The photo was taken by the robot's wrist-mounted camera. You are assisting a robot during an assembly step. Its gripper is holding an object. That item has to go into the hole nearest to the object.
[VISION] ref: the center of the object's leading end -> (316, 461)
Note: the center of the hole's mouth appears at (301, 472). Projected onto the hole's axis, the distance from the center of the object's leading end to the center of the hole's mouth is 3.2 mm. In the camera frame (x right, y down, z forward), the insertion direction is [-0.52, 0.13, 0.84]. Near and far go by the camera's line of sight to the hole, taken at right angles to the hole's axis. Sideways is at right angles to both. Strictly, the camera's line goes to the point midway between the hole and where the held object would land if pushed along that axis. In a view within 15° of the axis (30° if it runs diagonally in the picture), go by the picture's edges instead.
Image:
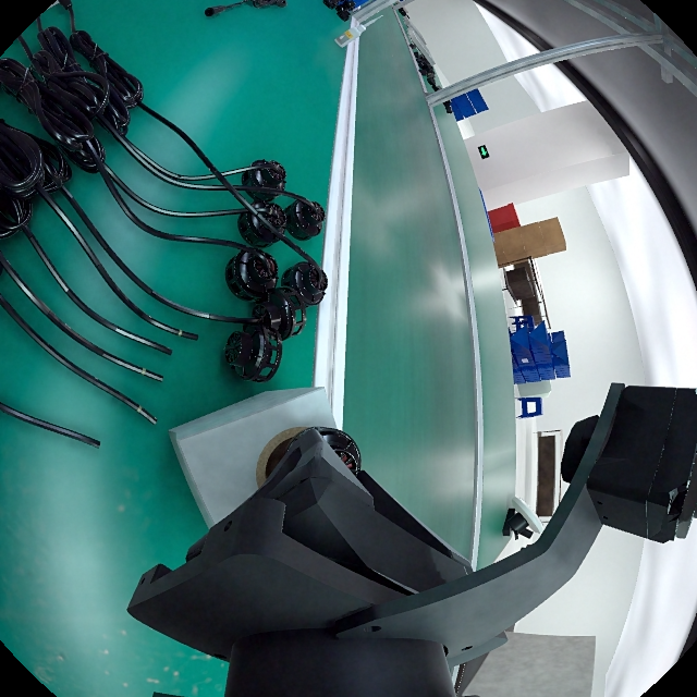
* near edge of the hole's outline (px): (269, 456)
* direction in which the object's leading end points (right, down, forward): [-0.47, 0.14, 0.87]
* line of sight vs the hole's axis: 27°
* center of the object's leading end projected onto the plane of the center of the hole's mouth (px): (314, 460)
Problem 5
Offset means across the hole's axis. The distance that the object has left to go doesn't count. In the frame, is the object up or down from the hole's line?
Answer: It's up from the line in the frame.
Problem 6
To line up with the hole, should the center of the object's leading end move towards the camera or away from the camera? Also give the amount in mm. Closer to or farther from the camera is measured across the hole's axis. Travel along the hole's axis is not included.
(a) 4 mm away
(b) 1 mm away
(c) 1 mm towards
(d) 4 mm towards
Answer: d
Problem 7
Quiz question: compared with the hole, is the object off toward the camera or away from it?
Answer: Away from it
